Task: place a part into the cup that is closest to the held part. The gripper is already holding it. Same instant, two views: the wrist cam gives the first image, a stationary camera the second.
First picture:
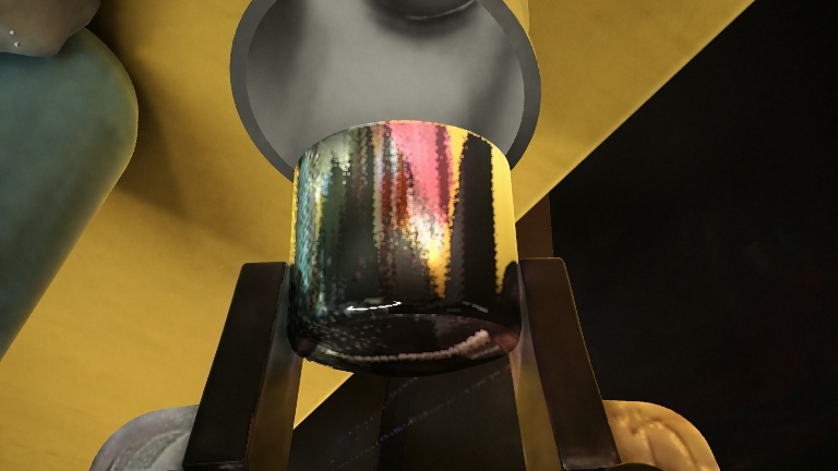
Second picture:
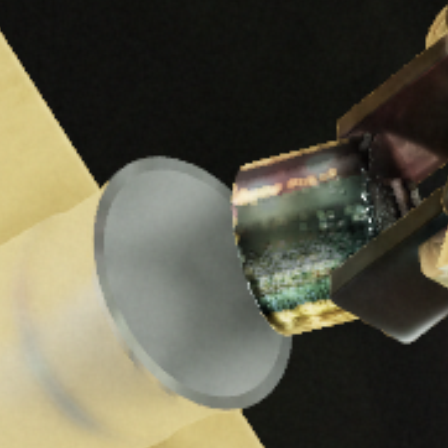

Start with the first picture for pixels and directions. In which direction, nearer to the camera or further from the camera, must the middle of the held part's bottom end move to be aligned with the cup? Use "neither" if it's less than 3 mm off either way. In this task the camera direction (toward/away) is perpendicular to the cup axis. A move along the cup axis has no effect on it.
Nearer

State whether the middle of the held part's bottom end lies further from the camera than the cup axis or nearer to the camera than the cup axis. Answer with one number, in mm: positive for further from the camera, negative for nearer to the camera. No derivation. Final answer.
+4

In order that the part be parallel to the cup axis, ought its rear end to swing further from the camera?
No

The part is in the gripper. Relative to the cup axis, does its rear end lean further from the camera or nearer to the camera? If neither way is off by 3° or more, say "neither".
Further

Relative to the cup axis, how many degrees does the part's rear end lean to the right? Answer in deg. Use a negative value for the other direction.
+10

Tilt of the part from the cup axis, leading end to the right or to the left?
Left
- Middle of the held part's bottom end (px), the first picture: (402, 177)
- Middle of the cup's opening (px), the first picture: (384, 100)
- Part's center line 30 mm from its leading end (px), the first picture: (405, 344)
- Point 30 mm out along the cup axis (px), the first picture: (360, 206)
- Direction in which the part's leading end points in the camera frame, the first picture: [-0.02, -0.91, 0.42]
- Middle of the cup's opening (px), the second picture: (193, 282)
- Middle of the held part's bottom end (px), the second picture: (265, 250)
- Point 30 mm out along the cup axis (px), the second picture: (291, 231)
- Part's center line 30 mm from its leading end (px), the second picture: (397, 216)
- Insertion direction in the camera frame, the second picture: [-0.67, 0.35, 0.65]
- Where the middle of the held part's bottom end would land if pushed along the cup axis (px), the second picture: (215, 276)
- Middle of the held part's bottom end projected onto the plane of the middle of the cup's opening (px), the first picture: (411, 126)
